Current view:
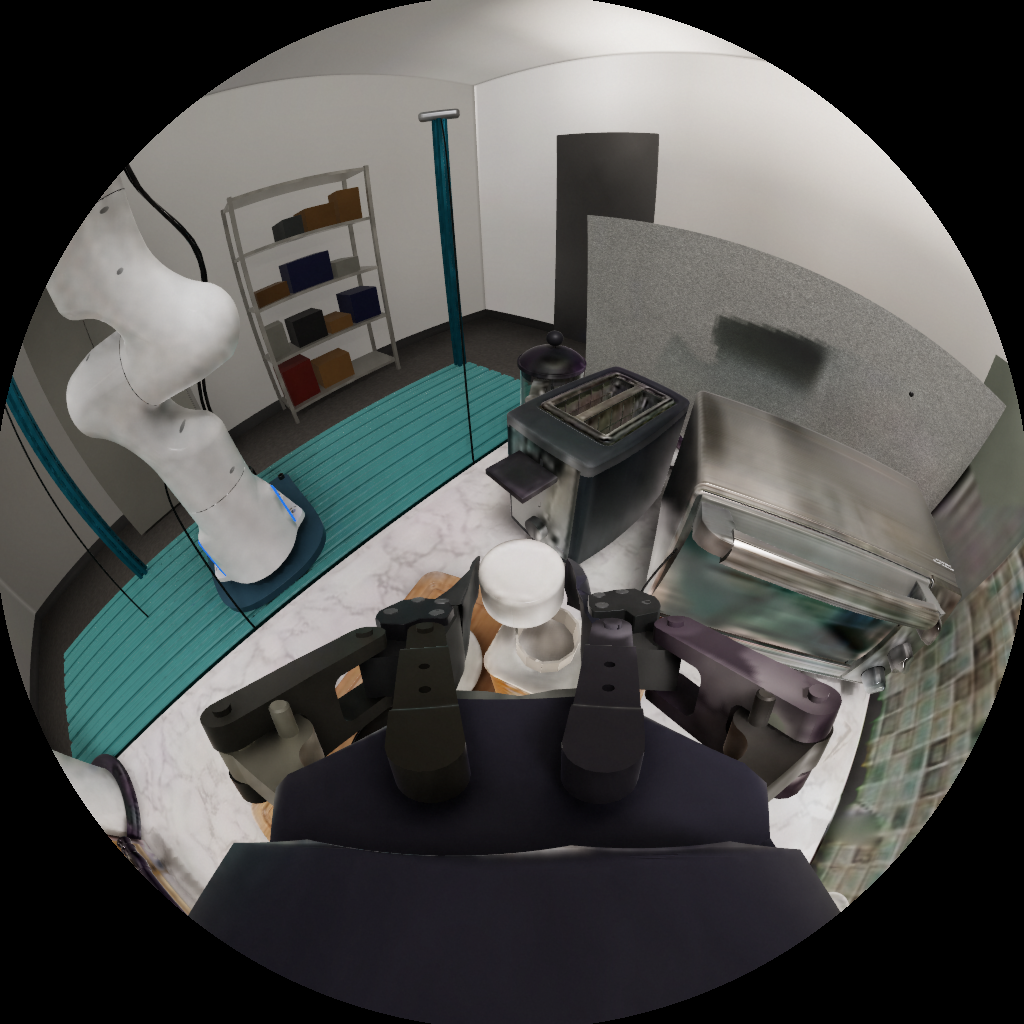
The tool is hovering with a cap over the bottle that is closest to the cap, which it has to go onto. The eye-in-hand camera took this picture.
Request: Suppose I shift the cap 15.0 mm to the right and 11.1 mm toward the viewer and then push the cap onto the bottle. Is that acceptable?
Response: Not yet. Swing the cap's back end 7 degrees toward the viewer, pivoting on its bottom. Then make that move, and push it straight on.
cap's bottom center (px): [522, 594]
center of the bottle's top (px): [548, 633]
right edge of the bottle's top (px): [581, 634]
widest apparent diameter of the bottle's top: 66 px
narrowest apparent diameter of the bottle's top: 59 px
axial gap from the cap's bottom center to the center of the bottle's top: 23.1 mm
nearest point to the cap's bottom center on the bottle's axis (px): [550, 615]
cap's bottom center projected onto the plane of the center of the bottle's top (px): [522, 613]
